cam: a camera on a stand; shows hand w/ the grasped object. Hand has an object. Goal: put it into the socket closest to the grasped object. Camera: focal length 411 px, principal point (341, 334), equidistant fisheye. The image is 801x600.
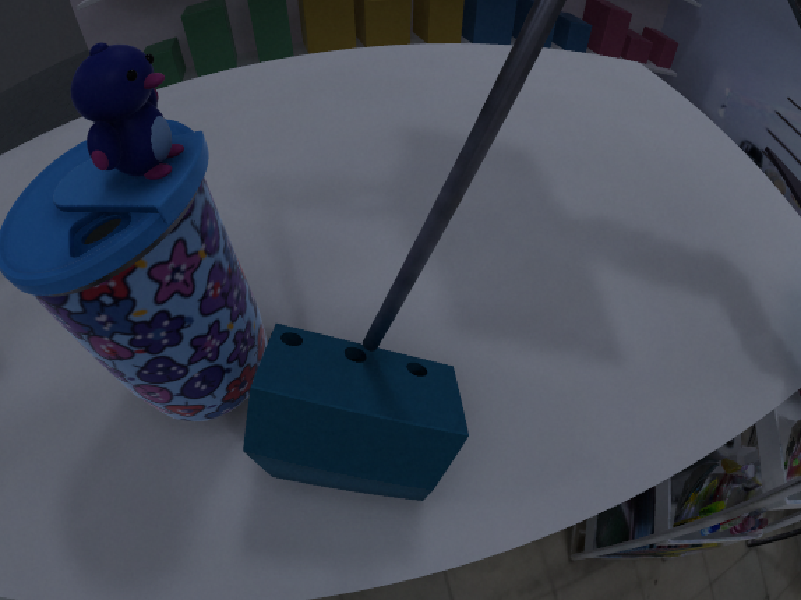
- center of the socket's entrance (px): (355, 354)
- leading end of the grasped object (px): (370, 344)
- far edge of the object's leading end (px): (372, 338)
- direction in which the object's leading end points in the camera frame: [-0.27, 0.56, 0.78]
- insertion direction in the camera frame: [-0.23, 0.81, 0.54]
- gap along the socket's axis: 5.1 mm
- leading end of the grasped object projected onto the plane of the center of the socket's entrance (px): (366, 355)
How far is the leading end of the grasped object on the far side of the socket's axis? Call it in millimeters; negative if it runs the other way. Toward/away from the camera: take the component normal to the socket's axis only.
1.7
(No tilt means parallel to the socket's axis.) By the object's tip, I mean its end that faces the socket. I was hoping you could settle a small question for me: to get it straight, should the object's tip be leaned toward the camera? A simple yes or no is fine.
Yes
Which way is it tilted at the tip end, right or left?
left
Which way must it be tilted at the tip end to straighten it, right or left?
right
